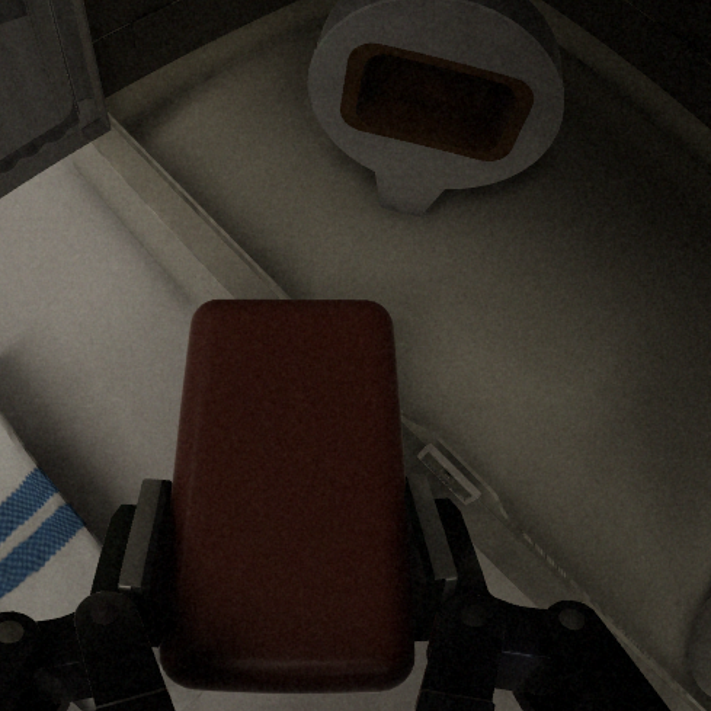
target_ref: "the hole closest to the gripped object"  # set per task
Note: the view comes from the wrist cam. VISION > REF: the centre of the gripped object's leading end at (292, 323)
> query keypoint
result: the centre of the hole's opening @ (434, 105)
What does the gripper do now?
Tilt the gripped object's rear end 13 deg left and 7 deg away from the camera, pivoting on its leading end. Turn it 4 deg clockwise, as seen from its rear end. Move the gripped object 30 mm right. Then guide it straight in.
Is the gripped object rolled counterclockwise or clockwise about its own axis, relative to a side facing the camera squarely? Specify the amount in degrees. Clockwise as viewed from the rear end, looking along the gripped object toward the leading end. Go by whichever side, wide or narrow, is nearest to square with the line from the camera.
counterclockwise, 1 deg
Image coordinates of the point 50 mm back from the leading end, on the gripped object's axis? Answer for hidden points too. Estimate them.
(289, 491)
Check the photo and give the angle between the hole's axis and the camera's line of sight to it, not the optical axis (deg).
42 deg
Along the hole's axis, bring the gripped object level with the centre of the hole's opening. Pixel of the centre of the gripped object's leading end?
(355, 89)
